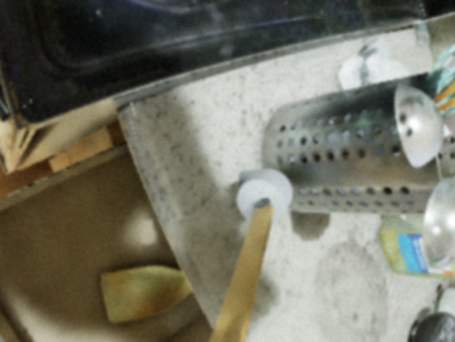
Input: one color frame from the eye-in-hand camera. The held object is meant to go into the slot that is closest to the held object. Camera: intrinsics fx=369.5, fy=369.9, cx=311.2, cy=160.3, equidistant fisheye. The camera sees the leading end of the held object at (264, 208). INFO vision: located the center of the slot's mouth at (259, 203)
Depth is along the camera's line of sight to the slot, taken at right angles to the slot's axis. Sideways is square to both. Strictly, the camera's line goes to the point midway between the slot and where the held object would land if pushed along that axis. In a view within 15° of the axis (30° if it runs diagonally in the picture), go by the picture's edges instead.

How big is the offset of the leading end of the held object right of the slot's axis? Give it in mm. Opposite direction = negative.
5.6
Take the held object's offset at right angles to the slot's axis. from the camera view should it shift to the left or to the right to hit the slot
to the left
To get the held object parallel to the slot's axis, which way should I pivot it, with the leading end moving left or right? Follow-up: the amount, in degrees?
7.4° right
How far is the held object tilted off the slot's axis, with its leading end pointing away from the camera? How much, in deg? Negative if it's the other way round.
13.9
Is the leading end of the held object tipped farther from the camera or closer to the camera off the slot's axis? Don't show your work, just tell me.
farther
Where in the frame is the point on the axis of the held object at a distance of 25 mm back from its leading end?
(261, 218)
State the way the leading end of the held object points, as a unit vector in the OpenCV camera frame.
[-0.04, -0.18, 0.98]
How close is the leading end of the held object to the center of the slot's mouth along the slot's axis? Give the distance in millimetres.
Can't tell exactly from this far: probably 0 to 15 mm. A closer look would settle it.
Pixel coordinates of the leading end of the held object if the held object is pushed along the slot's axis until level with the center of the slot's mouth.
(266, 206)
